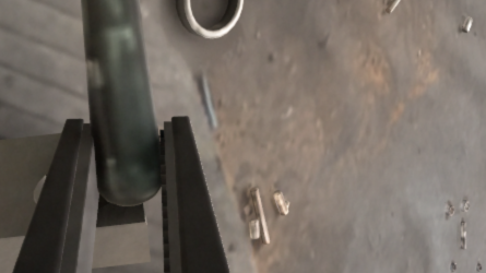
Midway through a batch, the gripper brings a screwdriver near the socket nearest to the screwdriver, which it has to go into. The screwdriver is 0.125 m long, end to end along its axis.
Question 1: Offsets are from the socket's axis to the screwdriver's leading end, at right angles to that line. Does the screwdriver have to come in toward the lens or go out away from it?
out
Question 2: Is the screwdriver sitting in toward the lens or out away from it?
in
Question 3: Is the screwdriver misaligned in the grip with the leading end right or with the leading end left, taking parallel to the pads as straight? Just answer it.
right
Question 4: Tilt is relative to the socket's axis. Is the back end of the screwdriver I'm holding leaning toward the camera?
No.
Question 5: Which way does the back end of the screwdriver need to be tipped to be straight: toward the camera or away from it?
The back end needs to be tipped toward the camera.
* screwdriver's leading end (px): (132, 201)
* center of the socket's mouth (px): (76, 188)
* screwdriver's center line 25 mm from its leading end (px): (120, 116)
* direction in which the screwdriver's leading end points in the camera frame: [0.12, 0.91, 0.40]
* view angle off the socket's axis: 37°
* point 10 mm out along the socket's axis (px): (71, 165)
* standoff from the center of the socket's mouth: 1.7 mm
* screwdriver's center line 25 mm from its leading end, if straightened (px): (125, 139)
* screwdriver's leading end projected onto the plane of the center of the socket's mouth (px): (133, 205)
